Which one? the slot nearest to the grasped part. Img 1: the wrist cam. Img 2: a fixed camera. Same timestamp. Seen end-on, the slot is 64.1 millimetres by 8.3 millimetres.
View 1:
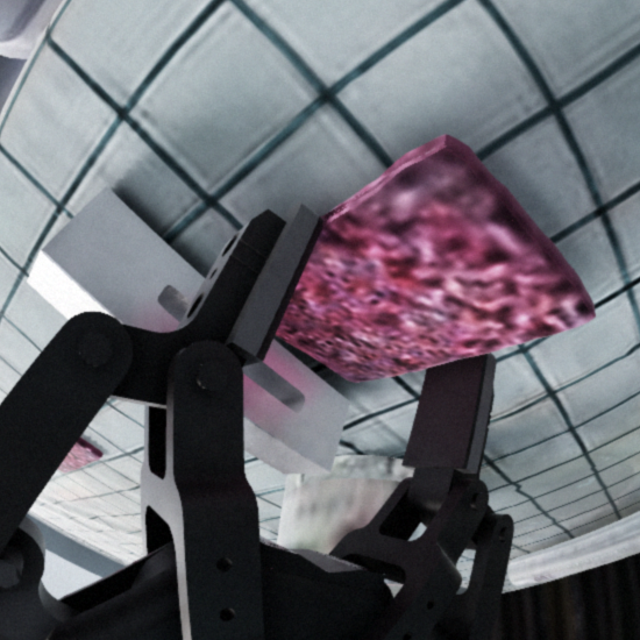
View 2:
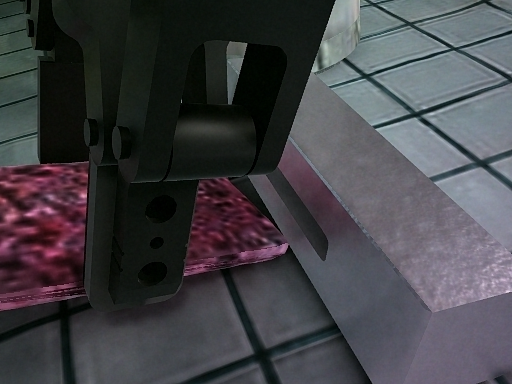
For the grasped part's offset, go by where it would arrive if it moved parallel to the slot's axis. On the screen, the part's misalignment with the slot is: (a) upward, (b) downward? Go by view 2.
(b) downward
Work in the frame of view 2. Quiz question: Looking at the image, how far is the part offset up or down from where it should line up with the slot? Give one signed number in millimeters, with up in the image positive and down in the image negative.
-3.2 mm
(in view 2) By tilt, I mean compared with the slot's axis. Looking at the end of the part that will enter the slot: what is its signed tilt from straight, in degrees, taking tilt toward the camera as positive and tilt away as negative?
-11°
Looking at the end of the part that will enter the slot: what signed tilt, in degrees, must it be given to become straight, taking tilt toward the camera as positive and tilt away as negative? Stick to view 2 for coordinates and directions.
11°
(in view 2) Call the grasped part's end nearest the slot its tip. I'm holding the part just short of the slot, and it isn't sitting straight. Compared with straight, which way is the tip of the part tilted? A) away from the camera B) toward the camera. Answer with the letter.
A
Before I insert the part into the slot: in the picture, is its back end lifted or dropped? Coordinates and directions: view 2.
Lifted
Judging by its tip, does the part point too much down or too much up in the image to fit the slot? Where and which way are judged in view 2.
down
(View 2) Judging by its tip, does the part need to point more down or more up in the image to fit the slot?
up
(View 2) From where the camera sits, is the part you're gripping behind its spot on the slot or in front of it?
Behind
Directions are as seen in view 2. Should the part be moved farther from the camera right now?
No
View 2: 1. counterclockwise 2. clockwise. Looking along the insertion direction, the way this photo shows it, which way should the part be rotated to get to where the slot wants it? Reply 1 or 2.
2
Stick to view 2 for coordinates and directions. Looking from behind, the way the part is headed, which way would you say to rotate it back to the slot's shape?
Clockwise.
